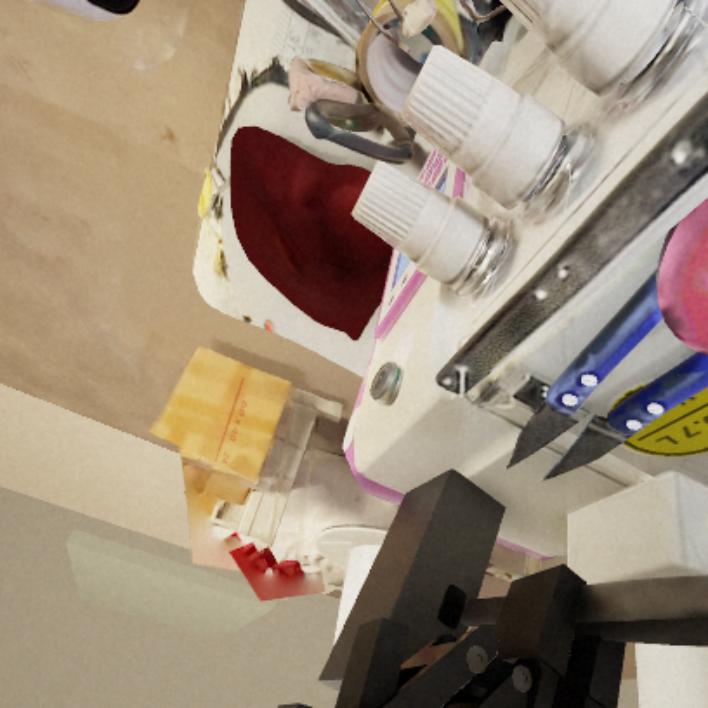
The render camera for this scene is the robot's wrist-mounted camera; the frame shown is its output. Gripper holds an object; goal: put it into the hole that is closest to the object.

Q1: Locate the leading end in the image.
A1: [467, 612]

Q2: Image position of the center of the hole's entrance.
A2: [452, 606]

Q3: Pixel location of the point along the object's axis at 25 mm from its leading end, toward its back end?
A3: [512, 612]

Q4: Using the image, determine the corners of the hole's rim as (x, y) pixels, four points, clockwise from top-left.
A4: [449, 581], [468, 594], [456, 631], [435, 619]

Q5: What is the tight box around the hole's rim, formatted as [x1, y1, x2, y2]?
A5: [435, 581, 468, 631]

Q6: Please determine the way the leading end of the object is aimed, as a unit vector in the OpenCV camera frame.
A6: [-0.45, 0.31, 0.84]

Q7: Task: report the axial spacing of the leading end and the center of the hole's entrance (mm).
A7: 9

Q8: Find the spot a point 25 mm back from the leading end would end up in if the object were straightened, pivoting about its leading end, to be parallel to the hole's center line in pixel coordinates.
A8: [523, 602]

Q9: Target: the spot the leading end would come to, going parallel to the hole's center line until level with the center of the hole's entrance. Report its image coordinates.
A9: [450, 615]

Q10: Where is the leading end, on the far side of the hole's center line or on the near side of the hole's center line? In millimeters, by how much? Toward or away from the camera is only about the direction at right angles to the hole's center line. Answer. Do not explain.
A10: 1 mm to the near side

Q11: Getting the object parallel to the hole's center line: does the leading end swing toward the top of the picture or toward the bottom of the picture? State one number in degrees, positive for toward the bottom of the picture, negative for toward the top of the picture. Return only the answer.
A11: 4

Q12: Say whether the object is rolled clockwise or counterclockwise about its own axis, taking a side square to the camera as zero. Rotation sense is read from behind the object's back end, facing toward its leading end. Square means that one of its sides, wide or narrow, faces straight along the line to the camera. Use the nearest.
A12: Clockwise

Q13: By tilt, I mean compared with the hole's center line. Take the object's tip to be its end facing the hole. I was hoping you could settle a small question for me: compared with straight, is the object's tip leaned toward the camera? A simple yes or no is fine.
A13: No

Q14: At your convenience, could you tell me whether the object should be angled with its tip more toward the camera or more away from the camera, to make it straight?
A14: Toward

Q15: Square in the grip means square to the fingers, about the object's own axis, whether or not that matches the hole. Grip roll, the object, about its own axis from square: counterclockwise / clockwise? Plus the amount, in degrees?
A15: 3° counterclockwise
